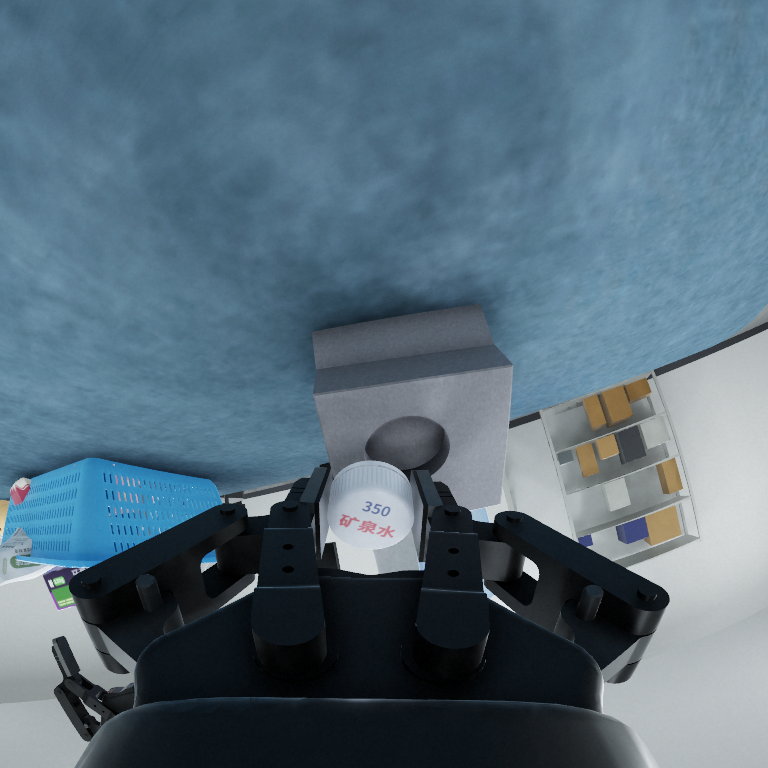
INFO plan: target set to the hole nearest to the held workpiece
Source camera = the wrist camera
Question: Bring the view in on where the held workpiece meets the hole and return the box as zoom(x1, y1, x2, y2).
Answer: zoom(200, 340, 510, 650)
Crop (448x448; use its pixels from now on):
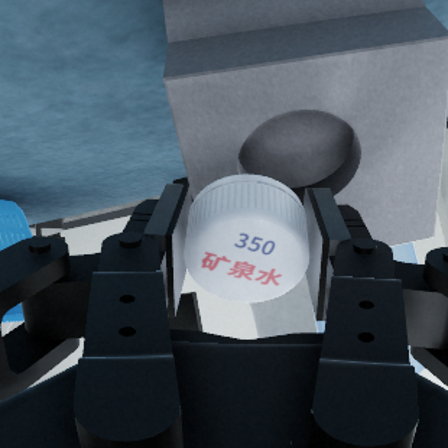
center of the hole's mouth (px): (300,162)
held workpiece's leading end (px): (247,222)
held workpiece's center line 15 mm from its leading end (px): (246,257)
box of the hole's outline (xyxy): [237, 109, 361, 208]
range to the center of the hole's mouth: 16.9 cm
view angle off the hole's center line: 39 degrees
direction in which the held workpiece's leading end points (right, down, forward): [-0.02, -0.36, 0.93]
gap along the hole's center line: 20.4 mm
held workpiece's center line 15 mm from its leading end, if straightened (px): (251,262)
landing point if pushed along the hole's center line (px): (242,176)

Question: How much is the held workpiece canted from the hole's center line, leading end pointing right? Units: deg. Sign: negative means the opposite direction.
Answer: +4

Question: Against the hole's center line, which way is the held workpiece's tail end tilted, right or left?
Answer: left

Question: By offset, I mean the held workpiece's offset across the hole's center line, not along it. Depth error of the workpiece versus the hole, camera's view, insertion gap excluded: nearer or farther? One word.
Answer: farther

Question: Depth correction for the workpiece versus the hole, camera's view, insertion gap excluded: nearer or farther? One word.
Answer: nearer

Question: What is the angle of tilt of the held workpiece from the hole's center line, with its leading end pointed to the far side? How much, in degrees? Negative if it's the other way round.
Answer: +8
